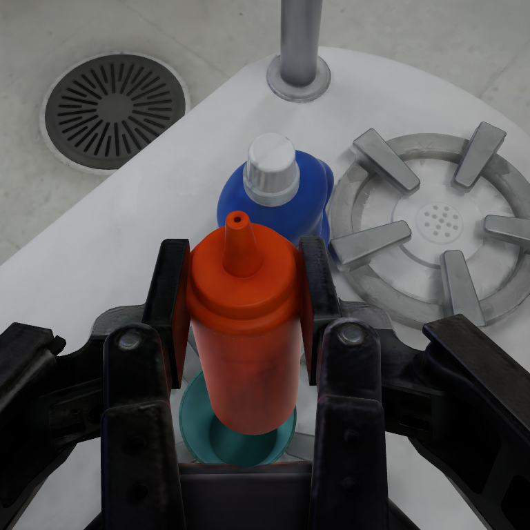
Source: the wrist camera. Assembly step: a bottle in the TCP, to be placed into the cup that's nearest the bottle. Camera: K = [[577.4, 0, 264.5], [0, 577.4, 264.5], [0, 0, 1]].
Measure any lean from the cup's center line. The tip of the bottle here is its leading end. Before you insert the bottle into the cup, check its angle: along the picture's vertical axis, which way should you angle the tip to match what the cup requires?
Up

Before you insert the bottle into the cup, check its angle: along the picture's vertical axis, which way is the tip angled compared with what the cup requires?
Down

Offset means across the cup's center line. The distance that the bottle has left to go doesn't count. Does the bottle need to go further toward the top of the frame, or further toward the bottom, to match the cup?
Further toward the bottom

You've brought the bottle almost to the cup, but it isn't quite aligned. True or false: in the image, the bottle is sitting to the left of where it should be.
False

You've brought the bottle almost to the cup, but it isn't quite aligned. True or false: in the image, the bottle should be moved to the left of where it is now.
True

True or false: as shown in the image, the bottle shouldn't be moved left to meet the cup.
False
